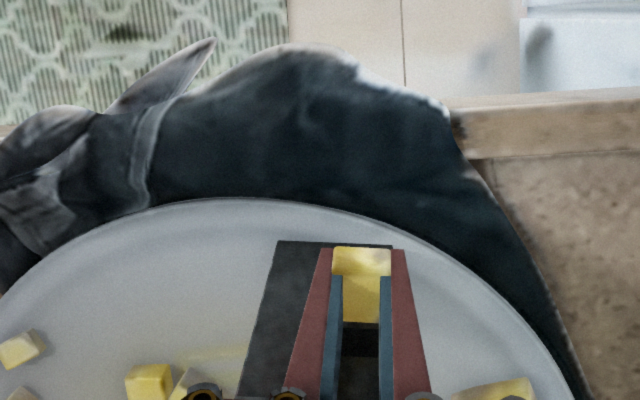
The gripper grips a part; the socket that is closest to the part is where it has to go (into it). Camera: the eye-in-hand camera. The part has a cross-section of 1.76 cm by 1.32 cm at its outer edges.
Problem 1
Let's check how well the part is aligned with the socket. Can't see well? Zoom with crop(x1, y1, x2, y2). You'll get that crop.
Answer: crop(240, 200, 440, 400)
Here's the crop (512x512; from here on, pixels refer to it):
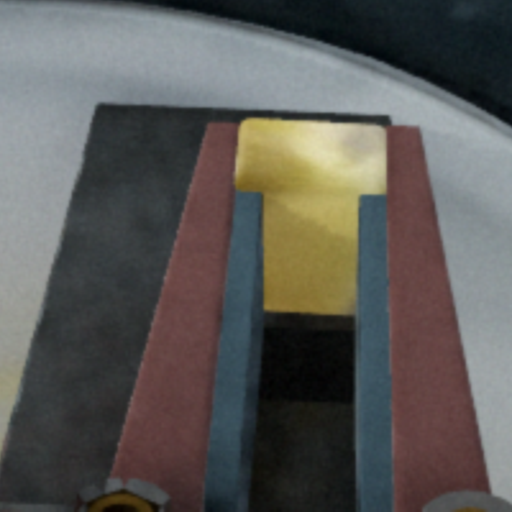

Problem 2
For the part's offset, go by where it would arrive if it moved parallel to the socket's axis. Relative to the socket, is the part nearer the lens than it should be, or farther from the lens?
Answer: Farther

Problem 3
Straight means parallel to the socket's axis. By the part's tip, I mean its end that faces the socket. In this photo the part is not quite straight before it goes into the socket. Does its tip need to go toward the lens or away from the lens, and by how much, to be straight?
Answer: Toward the lens, 14°

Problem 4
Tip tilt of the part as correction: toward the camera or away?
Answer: As correction, the tip should be tilted 14° toward the camera.

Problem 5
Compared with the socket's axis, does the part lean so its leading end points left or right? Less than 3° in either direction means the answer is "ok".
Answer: ok

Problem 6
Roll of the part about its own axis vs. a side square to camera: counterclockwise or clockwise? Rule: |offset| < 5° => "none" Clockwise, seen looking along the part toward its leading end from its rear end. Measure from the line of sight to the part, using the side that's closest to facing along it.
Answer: none

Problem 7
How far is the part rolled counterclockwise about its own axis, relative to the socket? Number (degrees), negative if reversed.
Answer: -3

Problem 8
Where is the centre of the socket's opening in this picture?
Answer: (300, 363)

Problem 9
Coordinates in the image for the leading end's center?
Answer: (305, 280)

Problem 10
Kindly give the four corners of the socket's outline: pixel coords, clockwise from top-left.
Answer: (209, 324), (387, 332), (399, 405), (205, 397)

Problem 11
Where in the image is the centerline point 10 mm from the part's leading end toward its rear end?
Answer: (309, 215)

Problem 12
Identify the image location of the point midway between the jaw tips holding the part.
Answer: (312, 208)

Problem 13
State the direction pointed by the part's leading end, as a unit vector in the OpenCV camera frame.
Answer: [-0.01, 0.86, 0.51]

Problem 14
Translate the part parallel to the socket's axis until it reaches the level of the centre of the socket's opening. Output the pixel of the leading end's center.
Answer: (303, 326)

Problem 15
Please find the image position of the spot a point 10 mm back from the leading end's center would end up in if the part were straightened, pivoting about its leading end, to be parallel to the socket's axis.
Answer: (310, 204)
